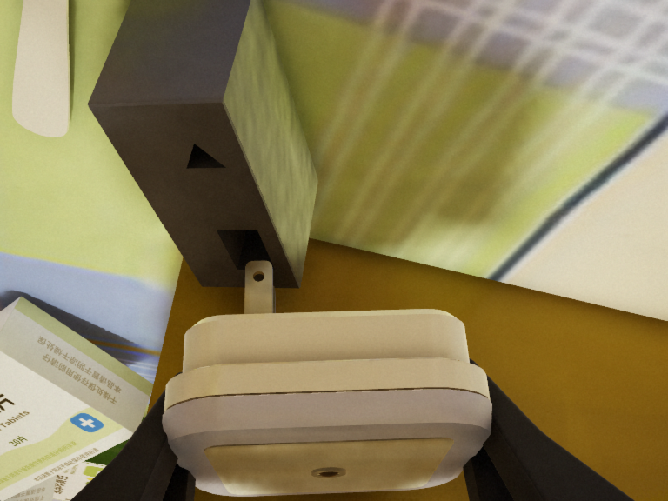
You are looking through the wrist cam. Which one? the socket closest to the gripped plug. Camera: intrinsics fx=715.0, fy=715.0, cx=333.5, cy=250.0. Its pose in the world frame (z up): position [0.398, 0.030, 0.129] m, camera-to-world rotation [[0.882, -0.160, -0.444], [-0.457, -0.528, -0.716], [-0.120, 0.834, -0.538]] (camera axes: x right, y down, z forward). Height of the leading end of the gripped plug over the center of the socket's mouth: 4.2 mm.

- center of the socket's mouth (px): [246, 250]
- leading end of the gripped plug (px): [260, 273]
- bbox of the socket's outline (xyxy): [216, 229, 275, 269]
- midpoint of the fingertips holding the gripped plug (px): [325, 384]
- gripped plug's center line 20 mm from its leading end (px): [260, 349]
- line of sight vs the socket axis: 59 degrees
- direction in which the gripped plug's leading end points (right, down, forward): [-0.04, -0.88, 0.48]
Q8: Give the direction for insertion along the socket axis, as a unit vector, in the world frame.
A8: [0.00, 0.00, -1.00]
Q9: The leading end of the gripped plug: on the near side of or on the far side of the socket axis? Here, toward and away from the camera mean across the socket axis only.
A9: far side
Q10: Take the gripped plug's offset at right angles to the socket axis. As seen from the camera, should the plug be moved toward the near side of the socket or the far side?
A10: near
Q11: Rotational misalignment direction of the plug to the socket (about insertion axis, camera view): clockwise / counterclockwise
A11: clockwise
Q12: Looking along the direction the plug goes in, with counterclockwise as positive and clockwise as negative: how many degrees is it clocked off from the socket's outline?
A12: -11°
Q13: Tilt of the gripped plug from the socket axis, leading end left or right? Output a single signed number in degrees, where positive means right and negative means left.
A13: -10
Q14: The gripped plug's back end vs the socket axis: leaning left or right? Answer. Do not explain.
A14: right
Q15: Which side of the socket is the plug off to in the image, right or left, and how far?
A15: Right, 4.6 mm
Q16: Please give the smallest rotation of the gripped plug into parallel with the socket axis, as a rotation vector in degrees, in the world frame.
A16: [-8, -6, 0]
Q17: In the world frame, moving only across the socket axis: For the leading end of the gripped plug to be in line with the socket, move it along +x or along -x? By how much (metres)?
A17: 0.0020 m -x
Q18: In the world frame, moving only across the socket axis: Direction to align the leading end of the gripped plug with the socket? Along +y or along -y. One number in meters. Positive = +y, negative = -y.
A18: 0.0049
